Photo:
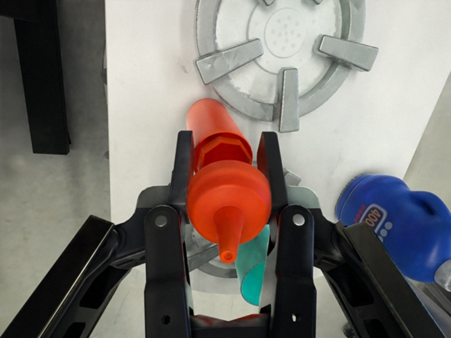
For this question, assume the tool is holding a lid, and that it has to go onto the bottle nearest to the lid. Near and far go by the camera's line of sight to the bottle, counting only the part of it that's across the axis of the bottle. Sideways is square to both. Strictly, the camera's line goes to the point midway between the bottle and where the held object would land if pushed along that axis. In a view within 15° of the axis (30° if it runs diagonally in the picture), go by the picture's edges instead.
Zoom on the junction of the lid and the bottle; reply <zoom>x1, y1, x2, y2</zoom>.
<zoom>110, 90, 310, 290</zoom>
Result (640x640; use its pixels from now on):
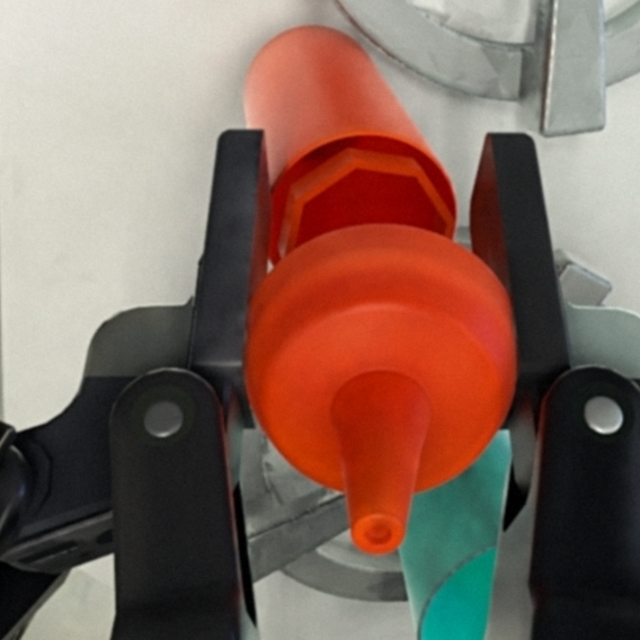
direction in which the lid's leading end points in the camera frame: [-0.02, -0.42, 0.91]
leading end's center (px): (380, 347)
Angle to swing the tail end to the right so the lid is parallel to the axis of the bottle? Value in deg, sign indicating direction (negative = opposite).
10
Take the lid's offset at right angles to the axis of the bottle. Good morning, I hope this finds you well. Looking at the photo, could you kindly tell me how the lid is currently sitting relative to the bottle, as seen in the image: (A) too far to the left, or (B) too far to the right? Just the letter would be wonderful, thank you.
A
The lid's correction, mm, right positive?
5.4 mm
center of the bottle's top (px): (370, 242)
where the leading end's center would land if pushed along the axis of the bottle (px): (336, 247)
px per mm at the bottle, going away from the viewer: 5.4
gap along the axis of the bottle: 32.9 mm
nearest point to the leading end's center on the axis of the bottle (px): (423, 341)
